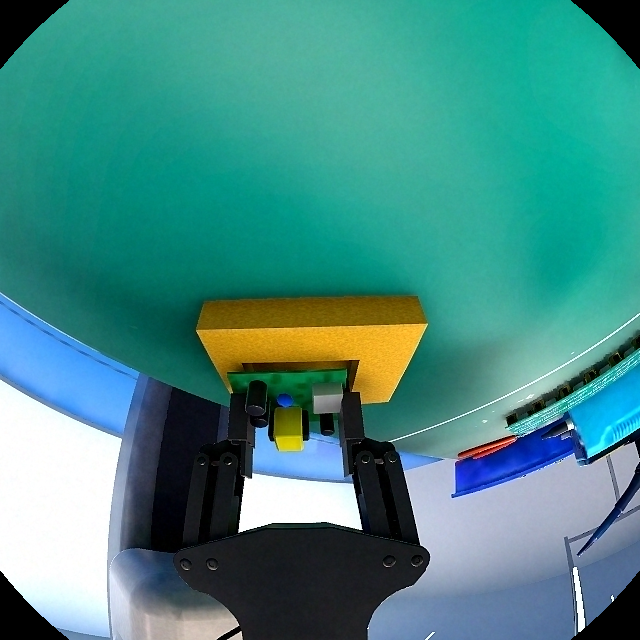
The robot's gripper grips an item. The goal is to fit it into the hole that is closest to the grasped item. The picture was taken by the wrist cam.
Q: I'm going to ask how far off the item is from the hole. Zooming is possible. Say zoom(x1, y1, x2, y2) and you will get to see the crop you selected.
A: zoom(160, 250, 420, 510)
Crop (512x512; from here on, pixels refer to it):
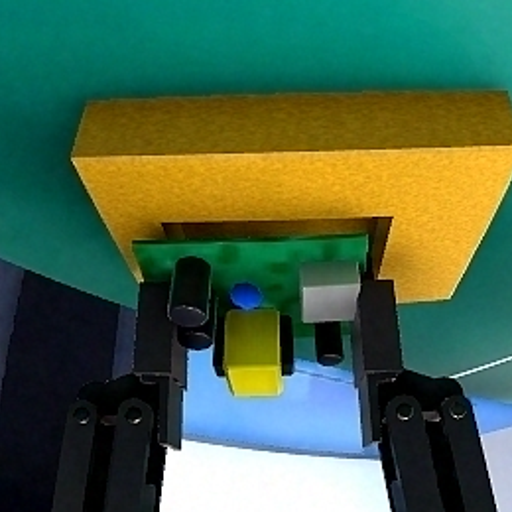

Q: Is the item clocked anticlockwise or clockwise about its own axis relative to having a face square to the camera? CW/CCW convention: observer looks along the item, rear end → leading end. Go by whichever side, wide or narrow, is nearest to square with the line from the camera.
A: anticlockwise

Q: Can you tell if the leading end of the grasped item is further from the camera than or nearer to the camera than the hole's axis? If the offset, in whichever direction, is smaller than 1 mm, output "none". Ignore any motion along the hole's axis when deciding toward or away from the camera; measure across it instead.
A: nearer

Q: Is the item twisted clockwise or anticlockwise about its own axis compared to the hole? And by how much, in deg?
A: anticlockwise, 0.3°

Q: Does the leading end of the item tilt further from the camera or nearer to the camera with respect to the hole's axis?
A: further

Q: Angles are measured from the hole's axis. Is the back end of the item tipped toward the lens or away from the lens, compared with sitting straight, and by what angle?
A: Toward the lens, 12.7°

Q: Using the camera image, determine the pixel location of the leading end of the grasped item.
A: [255, 291]

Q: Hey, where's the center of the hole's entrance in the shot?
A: [279, 261]

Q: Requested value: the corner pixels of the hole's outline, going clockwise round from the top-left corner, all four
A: [160, 221], [393, 215], [374, 289], [190, 294]

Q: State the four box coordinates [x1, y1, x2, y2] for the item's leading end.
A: [131, 232, 367, 335]

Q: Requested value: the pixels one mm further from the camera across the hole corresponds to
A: 2.0

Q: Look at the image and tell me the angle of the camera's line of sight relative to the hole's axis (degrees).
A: 62.5°

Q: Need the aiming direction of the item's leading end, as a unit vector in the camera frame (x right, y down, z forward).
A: [-0.06, -0.60, 0.80]

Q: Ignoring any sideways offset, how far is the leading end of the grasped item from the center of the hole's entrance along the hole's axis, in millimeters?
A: 9 mm

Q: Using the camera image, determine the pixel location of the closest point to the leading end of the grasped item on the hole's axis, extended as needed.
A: [280, 294]

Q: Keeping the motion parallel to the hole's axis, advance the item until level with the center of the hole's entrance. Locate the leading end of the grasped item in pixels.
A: [255, 257]
